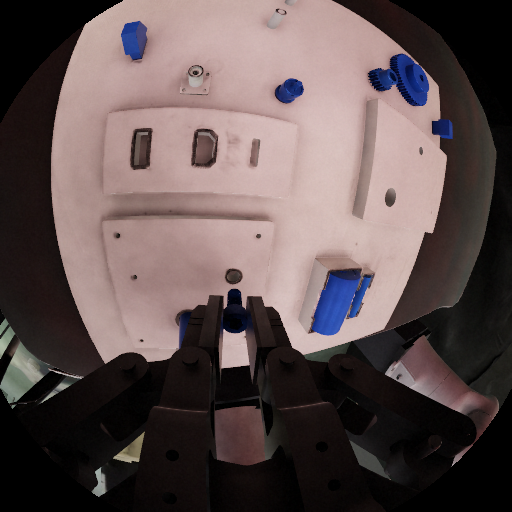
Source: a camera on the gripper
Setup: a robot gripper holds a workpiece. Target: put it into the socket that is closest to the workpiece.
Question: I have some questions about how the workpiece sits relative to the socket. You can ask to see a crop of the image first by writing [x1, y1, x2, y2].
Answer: [200, 240, 300, 340]
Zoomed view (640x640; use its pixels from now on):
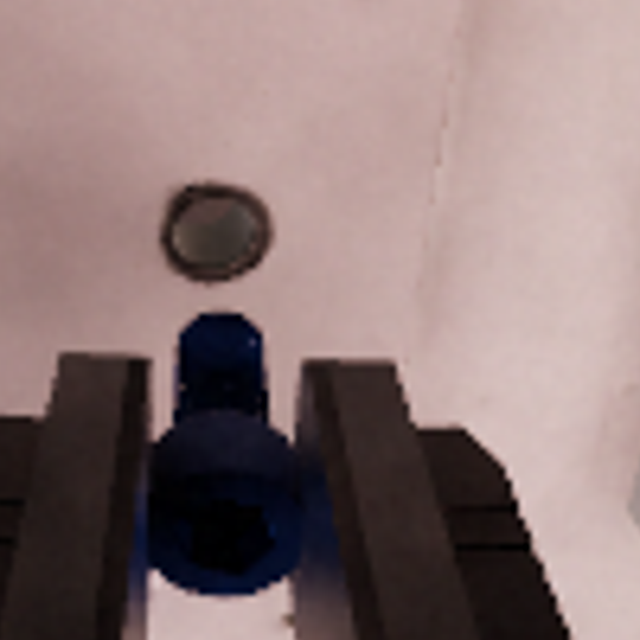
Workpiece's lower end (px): (220, 345)
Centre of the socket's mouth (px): (214, 234)
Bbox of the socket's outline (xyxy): [174, 197, 254, 269]
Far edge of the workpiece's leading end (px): (231, 381)
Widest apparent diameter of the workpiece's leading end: 88 px
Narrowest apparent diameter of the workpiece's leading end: 75 px
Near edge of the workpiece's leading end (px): (208, 308)
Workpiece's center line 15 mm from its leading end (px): (221, 438)
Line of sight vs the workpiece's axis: 31 degrees
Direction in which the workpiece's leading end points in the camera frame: [-0.11, -0.34, 0.93]
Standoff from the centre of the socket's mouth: 20.3 mm
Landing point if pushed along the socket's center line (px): (186, 237)

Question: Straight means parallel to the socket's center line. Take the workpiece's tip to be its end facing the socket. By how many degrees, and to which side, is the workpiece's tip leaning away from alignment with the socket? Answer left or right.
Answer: 8 degrees, right

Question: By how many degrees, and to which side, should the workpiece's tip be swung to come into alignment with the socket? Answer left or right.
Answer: 8 degrees, left

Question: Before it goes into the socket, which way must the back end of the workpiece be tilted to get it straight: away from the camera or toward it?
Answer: The back end must be tilted 7° away from the camera.

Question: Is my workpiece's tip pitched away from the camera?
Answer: Yes.

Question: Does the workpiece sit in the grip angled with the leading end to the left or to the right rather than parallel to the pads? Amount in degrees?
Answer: 0 degrees

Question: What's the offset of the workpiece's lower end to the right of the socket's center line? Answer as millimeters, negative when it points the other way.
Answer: -3.0

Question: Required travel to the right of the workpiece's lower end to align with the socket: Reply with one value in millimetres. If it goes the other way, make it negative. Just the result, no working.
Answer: 3.0
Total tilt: 11 degrees
